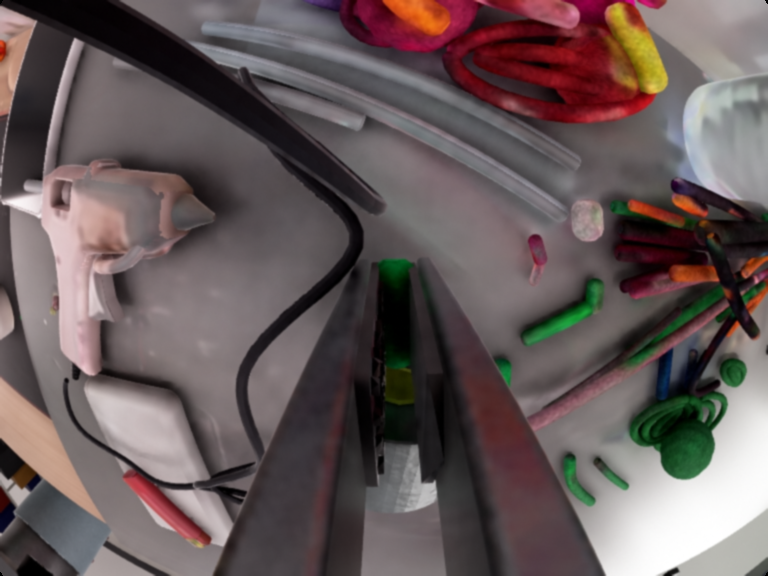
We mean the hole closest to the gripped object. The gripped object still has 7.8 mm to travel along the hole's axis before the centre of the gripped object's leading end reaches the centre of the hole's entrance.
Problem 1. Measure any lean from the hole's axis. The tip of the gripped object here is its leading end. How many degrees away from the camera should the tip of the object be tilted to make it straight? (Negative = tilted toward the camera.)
6°

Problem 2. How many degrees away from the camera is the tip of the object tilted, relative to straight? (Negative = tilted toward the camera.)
-6°

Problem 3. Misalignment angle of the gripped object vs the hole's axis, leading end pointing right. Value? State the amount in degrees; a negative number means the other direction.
10

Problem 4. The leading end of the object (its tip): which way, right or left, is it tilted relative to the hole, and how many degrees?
Right, 10°

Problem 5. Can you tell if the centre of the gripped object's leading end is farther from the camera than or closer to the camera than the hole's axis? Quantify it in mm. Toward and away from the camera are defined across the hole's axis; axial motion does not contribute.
Closer, 2.6 mm

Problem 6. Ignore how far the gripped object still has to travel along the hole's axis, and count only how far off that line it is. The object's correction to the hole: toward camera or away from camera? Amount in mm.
Away from camera, 2.6 mm.
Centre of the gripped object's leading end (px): (396, 364)
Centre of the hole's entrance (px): (397, 383)
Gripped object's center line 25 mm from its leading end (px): (394, 273)
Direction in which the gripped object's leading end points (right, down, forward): [0.03, 0.98, 0.17]
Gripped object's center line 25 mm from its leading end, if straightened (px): (410, 276)
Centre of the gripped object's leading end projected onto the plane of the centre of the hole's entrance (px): (392, 387)
